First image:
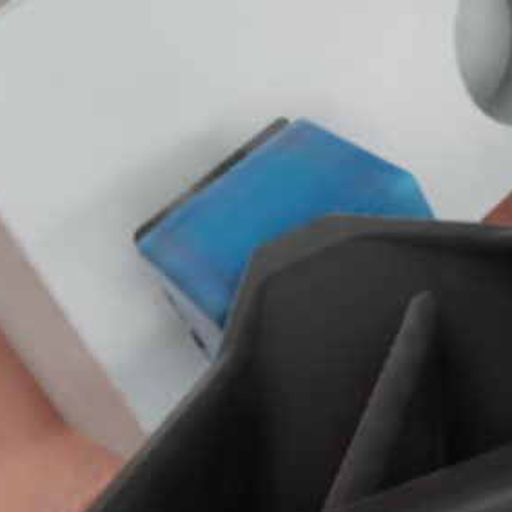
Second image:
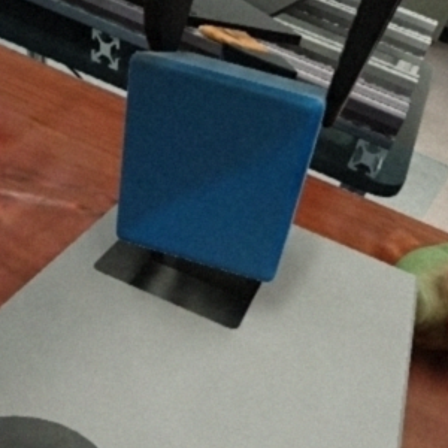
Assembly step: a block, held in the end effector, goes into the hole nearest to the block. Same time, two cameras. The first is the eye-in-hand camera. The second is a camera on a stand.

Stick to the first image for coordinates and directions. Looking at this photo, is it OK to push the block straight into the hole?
No. Swing the block's tail end 13° toward the top of the picture and 4° to the far side, pivoting on its leading end. Roll it 5° clockwise, as seen from its tail end. Shift the block 0.6 mm toward the bottom of the picture and 2.7 mm to the far side. Then push it straight in.
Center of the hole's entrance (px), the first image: (258, 257)
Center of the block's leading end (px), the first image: (266, 254)
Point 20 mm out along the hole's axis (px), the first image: (335, 274)
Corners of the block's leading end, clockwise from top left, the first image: (129, 241), (300, 110), (387, 265), (234, 388)
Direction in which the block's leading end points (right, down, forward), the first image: [-0.47, -0.37, 0.80]
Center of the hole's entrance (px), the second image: (193, 257)
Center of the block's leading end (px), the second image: (211, 237)
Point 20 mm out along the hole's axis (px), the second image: (212, 174)
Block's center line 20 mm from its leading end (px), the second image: (231, 137)
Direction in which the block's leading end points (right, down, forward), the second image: [-0.21, 0.81, 0.55]
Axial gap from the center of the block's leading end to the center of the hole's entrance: 5.9 mm
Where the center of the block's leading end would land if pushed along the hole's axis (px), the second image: (205, 259)
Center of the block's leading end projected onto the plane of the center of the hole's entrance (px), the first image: (244, 249)
